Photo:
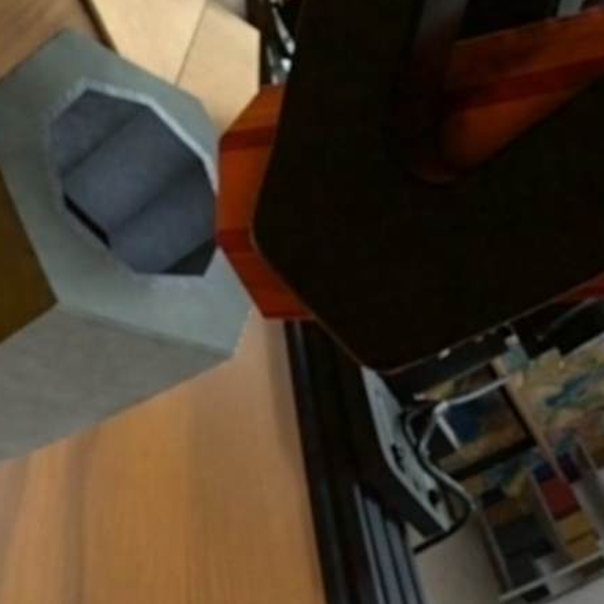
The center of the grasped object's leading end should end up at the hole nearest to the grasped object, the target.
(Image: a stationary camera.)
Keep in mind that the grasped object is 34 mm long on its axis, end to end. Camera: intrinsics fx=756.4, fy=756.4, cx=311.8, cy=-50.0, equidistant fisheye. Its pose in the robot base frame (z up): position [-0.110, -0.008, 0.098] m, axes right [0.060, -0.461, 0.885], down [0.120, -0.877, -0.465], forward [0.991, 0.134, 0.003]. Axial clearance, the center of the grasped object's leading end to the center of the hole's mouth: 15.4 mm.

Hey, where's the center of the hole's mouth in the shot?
(142, 181)
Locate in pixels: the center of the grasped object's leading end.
(287, 205)
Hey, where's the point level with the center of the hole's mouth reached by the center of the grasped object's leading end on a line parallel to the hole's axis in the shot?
(181, 276)
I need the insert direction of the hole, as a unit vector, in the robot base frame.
[0.33, -0.19, -0.92]
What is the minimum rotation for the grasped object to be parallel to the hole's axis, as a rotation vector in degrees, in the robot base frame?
[-22, 7, -9]
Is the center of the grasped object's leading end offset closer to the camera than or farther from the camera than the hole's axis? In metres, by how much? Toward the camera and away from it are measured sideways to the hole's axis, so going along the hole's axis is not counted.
Closer, 0.0045 m
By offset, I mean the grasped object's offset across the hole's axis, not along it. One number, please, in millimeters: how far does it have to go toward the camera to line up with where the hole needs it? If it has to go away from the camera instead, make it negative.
-4.5 mm
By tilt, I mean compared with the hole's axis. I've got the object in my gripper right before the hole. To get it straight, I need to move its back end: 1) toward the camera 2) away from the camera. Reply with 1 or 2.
2
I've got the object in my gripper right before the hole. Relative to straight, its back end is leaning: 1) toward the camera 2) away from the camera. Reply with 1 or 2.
1
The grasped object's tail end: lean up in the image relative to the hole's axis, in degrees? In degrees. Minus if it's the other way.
-23
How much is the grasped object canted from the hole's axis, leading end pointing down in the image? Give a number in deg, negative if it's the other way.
-23
